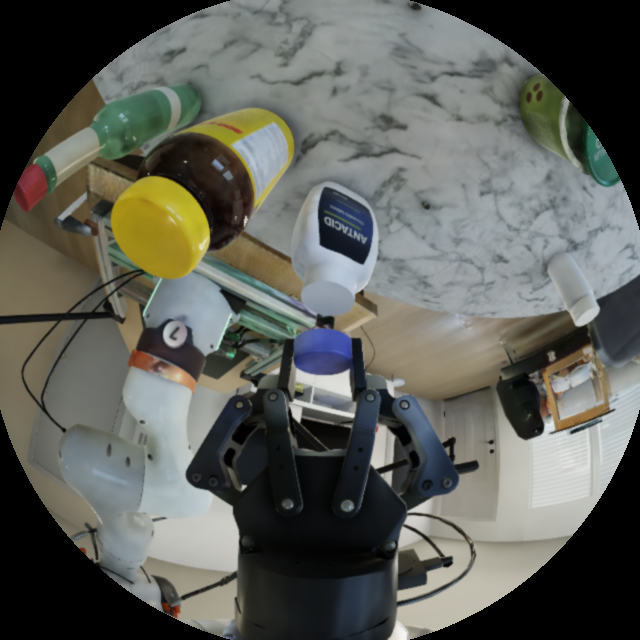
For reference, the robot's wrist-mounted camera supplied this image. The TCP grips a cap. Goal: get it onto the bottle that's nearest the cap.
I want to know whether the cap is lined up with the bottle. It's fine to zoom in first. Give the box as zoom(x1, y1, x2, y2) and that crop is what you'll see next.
zoom(280, 260, 400, 380)
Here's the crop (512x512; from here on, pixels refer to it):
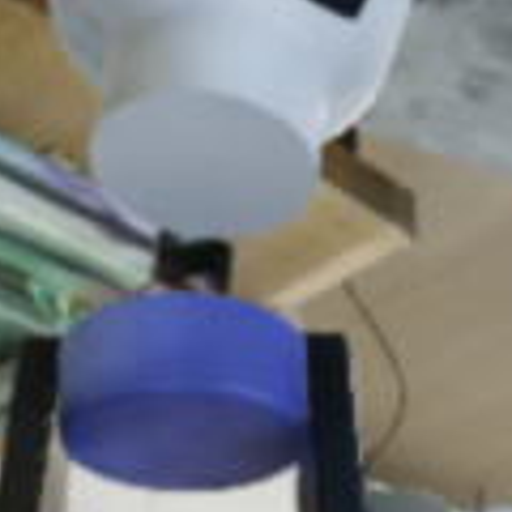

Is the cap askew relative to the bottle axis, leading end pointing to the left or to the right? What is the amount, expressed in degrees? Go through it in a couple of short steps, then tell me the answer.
Leading end at (184, 359)
10 mm back along its center line: (183, 417)
If it were straight, that would be at (177, 417)
The difference has a component of 6.7 px to the right
At about 6.62 px/mm, that's 6.7 / 6.62 = 1.0 mm
Its back end leans asin(1.0 / 10) = 6° that way, so its leading end points to the left
Final answer: Left, 6 deg

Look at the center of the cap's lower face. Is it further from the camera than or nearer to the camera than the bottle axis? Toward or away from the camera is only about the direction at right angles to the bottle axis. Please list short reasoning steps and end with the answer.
Leading end at (184, 359), bottle at (202, 171)
Gap along the axis ≈ 21.9 mm
Pushed straight on, it lands at (200, 243)
Its miss has a component of 71.6 px further from the camera
Scale that way ≈ 3.68 px/mm
Offset = 71.6 / 3.68 = 19.5 mm
Final answer: Further

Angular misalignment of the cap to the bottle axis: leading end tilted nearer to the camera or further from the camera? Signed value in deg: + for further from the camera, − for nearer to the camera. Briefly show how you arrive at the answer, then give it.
Leading end at (184, 359)
10 mm back along its center line: (183, 417)
If it were straight, that would be at (177, 417)
The difference has a component of 0.9 px nearer to the camera
At about 2.65 px/mm, that's 0.9 / 2.65 = 0.3 mm
Its back end leans asin(0.3 / 10) = 2° that way, so its leading end points further from the camera
Final answer: 2
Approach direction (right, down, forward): [0.12, -0.83, 0.54]
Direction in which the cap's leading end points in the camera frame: [0.02, -0.82, 0.57]
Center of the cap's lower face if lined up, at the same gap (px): (185, 295)
